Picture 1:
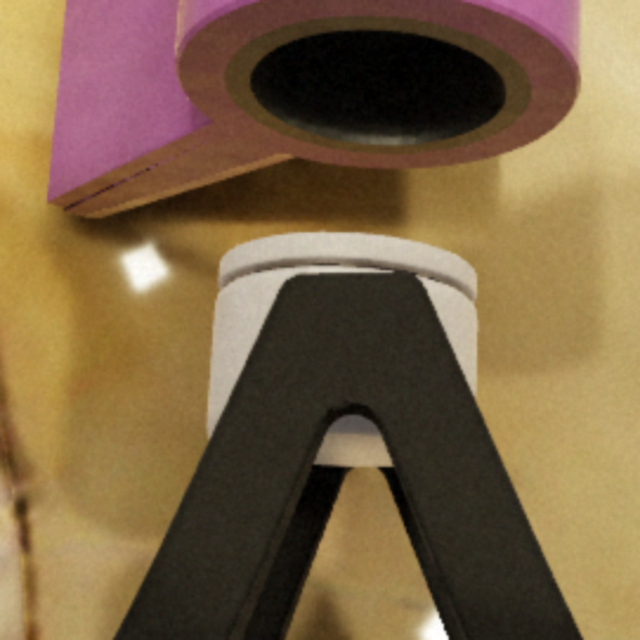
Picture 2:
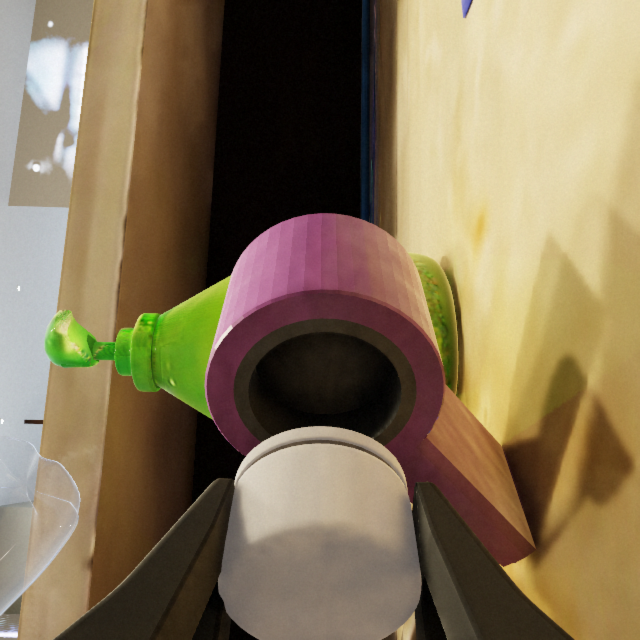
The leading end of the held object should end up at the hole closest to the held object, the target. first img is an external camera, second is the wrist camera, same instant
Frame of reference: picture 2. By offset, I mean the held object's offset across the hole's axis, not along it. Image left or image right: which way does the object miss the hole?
Image left
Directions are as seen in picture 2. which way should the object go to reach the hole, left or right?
right
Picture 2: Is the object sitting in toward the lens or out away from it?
out
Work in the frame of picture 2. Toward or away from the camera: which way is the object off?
Away from the camera
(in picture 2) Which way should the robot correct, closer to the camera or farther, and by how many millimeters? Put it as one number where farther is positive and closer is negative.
-2.7 mm
